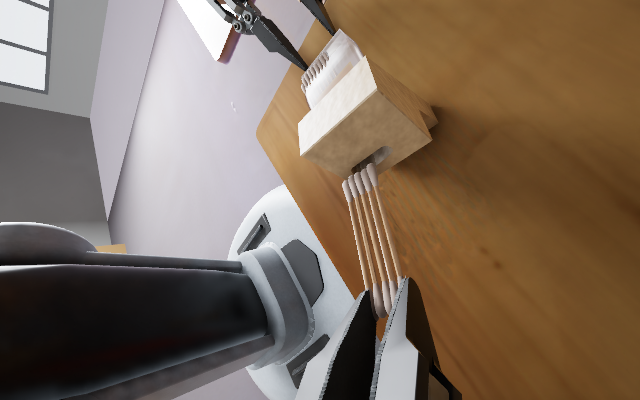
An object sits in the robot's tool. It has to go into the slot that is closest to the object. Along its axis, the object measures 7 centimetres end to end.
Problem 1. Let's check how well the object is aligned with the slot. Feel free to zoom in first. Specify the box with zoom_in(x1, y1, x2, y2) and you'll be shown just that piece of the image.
zoom_in(280, 110, 480, 310)
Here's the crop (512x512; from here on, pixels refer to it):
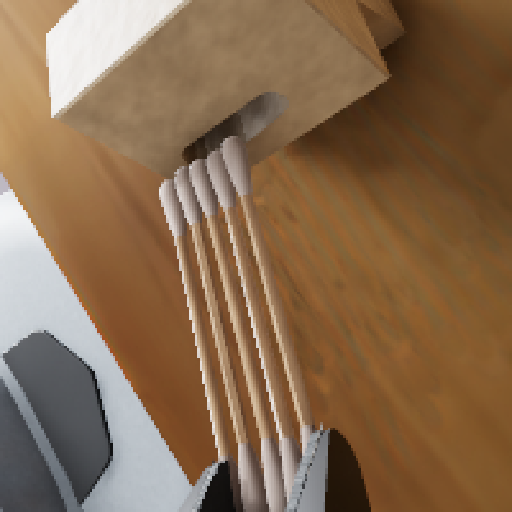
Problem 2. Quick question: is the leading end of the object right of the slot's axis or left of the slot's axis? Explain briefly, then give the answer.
Leading end at (200, 157), slot at (234, 131)
Gap along the axis ≈ 4.3 mm
Pushed straight in, it lands at (196, 141)
Its miss has a component of 39.7 px left
Scale that way ≈ 5.01 px/mm
Offset = 39.7 / 5.01 = 7.9 mm
=> Left
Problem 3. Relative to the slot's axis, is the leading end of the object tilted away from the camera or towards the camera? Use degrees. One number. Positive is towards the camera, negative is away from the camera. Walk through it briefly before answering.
If it were straight, the object would be seen about 52° from end-on
It's seen about 57° from end-on
Its rear end leans 57 - 52 = 5° away from the camera, so its leading end points towards the camera
=> 5
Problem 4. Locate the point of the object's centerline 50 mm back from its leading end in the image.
(258, 404)
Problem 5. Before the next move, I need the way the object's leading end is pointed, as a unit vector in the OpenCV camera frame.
[-0.12, -0.87, 0.48]
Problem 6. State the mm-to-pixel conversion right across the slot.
5.1
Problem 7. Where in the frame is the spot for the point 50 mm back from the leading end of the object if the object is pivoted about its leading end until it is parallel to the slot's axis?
(255, 397)
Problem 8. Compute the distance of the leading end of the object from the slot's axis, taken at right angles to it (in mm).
7.9 mm
